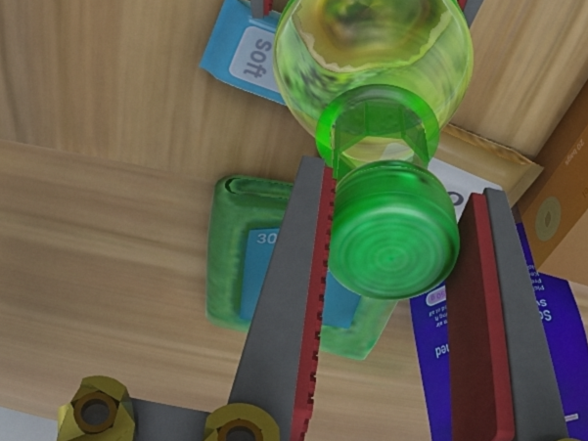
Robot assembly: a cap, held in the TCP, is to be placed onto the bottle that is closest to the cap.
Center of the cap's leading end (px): [389, 209]
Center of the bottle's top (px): [379, 171]
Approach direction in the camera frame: [0.03, -0.72, 0.69]
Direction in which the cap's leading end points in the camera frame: [0.05, -0.67, 0.74]
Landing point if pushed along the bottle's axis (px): [388, 182]
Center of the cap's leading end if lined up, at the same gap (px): [380, 197]
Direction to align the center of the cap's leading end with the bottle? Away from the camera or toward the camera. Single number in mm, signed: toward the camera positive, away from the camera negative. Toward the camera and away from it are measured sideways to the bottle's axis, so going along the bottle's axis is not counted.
3.7
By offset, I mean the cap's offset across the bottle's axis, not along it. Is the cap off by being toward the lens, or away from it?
Away from the lens, 3.7 mm.
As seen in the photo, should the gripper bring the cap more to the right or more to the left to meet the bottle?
It should bring it more to the left.
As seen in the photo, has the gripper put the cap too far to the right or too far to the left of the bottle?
It has put it too far to the right.
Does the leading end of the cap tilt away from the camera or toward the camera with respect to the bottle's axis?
Away
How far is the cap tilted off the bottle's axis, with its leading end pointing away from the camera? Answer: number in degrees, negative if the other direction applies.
4
